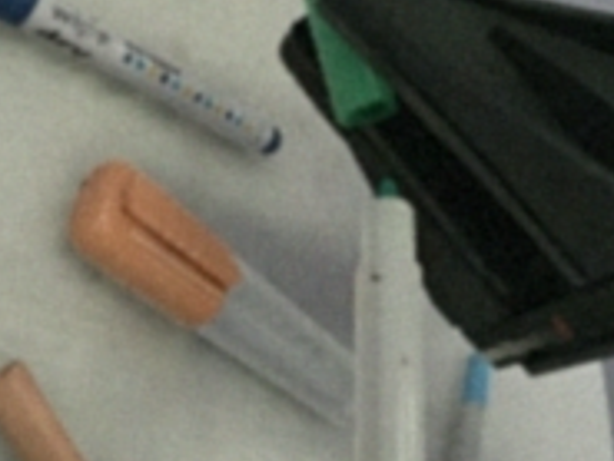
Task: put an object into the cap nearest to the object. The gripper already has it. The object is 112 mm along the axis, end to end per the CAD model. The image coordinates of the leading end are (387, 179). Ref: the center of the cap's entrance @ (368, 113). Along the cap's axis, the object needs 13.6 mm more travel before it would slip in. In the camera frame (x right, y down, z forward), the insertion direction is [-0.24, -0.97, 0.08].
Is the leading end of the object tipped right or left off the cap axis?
right
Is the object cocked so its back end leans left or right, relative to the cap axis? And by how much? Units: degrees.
left, 13 deg
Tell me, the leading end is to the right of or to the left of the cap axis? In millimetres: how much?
0.0 mm
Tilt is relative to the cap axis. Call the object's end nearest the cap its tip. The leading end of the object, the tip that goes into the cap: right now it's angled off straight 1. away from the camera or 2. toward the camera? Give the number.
1
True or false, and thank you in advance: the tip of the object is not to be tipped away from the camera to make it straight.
True
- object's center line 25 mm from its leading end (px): (389, 301)
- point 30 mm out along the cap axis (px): (409, 258)
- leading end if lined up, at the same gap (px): (386, 177)
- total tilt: 19 deg
